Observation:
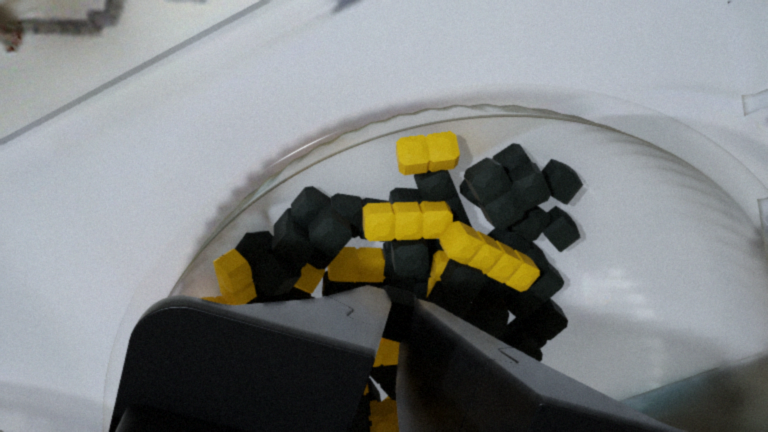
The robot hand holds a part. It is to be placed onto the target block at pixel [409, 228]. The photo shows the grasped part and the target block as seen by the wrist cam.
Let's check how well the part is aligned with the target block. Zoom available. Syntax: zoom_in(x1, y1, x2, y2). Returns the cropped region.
zoom_in(230, 120, 520, 410)
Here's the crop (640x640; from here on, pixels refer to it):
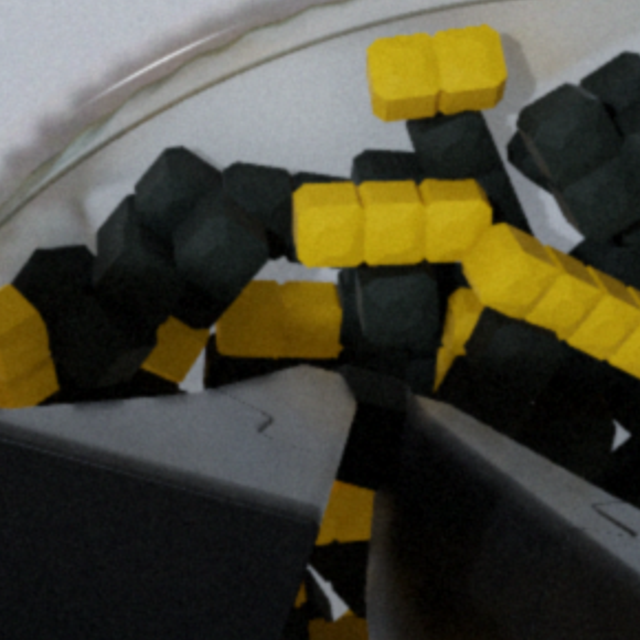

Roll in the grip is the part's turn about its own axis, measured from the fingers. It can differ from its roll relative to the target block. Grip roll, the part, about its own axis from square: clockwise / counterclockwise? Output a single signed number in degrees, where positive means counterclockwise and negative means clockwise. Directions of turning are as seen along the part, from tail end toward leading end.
-1

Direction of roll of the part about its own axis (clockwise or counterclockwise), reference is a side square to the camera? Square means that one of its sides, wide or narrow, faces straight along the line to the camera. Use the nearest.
Clockwise

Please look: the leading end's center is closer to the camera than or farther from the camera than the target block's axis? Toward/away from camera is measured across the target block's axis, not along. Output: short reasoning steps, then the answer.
Leading end at (361, 411), target block at (395, 238)
Gap along the axis ≈ 34.6 mm
Pushed straight on, it lands at (322, 239)
Its miss has a component of 17.4 px closer to the camera
Scale that way ≈ 8.12 px/mm
Offset = 17.4 / 8.12 = 2.1 mm
Answer: Closer

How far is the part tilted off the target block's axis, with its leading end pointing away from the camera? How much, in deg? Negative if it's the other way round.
7

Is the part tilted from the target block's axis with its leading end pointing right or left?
Right

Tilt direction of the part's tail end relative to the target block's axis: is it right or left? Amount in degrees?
Left, 6°
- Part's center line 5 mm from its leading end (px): (361, 436)
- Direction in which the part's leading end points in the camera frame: [0.02, -0.37, 0.93]
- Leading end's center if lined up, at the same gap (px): (446, 408)
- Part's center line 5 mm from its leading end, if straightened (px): (368, 440)
